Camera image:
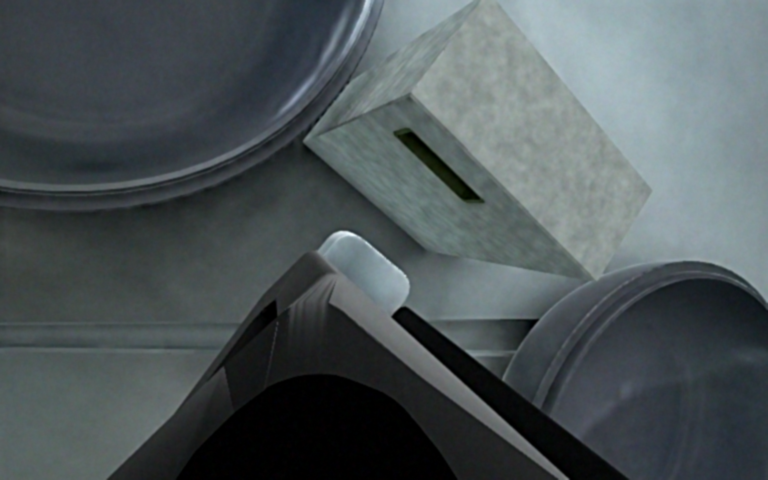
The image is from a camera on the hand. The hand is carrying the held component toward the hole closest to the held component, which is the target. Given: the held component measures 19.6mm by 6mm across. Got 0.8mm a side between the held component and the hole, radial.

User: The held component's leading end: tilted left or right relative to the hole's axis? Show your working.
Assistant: Leading end at (379, 253)
10 mm back along its center line: (348, 293)
If it were straight, that would be at (349, 294)
The difference has a component of 1.6 px left
At about 5.07 px/mm, that's 1.6 / 5.07 = 0.3 mm
Its rear end leans asin(0.3 / 10) = 2° that way, so its leading end points right
So: Right
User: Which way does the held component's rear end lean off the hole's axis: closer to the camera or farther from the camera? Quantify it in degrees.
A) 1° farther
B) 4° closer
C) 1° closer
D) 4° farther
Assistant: D
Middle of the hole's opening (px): (438, 167)
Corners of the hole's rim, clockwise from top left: (395, 135), (412, 131), (481, 199), (462, 199)
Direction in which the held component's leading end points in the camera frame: [0.61, -0.79, 0.12]
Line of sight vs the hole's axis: 69°
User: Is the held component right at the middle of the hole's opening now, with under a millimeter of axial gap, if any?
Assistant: No
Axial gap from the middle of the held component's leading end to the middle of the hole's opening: 22.3 mm
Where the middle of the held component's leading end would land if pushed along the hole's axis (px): (440, 168)
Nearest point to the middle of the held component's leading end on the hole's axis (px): (377, 253)
